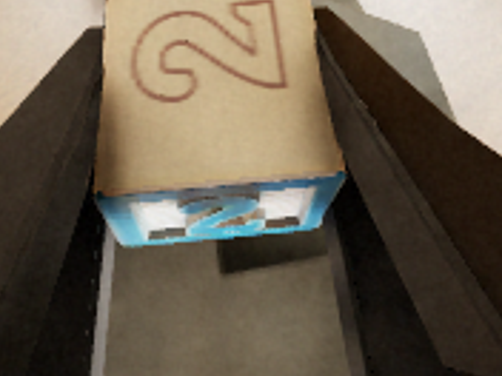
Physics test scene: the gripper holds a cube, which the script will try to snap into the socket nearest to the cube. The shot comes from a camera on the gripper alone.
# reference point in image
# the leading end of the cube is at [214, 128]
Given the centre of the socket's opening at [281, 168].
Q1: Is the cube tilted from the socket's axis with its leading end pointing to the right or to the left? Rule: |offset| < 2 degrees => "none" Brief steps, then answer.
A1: Leading end at [214, 128]
20 mm back along its center line: [213, 82]
If it were straight, that would be at [215, 81]
The difference has a component of 2.1 px to the left
At about 6.86 px/mm, that's 2.1 / 6.86 = 0.3 mm
Its rear end leans asin(0.3 / 20) = 1° that way, so its leading end points to the right
=> none

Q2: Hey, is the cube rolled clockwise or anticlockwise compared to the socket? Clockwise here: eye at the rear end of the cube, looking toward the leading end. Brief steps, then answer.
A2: Across its leading end, its midline runs from [126, 135] to [300, 121]
Matched to the socket, that would run from [126, 142] to [298, 114]
So it's rolled about 4° clockwise
=> clockwise

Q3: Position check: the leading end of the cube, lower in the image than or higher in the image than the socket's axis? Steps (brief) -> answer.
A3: Leading end at [214, 128], socket at [281, 168]
Gap along the axis ≈ 34.1 mm
Pushed straight in, it lands at [212, 184]
Its miss has a component of 16.1 px toward the bottom of the picture
Scale that way ≈ 5.54 px/mm
Offset = 16.1 / 5.54 = 2.9 mm
=> lower

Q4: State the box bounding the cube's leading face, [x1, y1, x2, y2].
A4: [122, 34, 318, 248]

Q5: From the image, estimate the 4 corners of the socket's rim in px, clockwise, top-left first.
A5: [199, 101], [330, 81], [376, 245], [219, 275]

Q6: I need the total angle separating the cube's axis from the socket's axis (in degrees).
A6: 1 degree
